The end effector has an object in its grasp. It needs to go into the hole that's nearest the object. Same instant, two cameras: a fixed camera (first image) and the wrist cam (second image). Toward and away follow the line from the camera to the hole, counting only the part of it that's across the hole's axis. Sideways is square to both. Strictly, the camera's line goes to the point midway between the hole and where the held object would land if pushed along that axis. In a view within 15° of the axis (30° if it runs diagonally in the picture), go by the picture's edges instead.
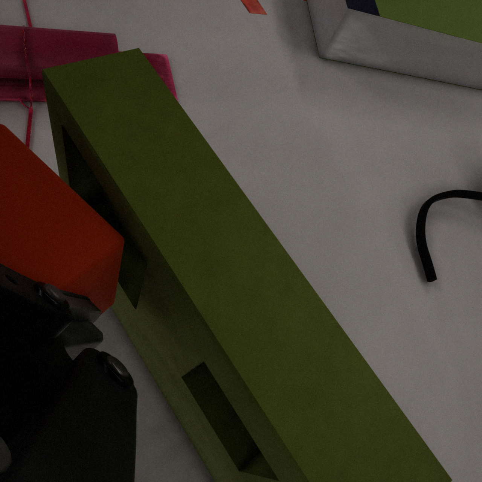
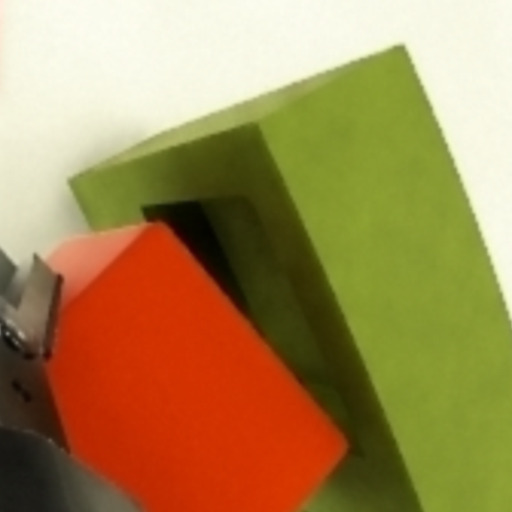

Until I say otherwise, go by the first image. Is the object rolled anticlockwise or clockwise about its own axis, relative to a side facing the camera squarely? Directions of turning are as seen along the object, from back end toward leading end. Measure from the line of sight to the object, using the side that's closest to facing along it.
anticlockwise
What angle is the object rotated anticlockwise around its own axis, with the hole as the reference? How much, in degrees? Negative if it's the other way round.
1
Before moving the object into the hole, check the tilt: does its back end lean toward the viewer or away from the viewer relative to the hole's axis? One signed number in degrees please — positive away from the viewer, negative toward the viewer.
-9
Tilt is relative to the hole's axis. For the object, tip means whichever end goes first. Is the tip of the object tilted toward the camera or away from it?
away
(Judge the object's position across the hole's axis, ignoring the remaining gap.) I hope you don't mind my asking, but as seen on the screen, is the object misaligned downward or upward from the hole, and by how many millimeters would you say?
Upward, 5.9 mm
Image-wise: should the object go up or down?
Down
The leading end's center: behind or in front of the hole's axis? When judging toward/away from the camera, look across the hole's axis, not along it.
in front
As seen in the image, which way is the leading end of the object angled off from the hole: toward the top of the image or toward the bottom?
top
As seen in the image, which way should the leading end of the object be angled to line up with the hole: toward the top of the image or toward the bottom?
bottom
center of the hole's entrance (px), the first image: (103,227)
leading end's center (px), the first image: (66,223)
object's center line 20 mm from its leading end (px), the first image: (10,260)
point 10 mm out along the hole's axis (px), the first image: (74,240)
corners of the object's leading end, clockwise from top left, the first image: (1,119), (128,238), (116,302), (24,213)
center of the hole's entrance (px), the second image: (241,321)
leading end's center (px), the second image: (197,330)
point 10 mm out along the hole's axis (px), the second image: (198,348)
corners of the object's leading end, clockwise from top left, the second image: (69,234), (163,215), (356,446), (218,401)
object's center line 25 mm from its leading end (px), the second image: (99,431)
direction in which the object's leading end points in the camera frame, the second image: [0.69, -0.65, 0.33]
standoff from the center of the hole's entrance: 1.00 cm
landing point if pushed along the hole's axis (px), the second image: (242,302)
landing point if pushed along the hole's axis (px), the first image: (96,211)
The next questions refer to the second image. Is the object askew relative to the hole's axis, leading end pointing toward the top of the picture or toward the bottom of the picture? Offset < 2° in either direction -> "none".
up
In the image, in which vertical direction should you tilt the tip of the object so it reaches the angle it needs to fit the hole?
Down
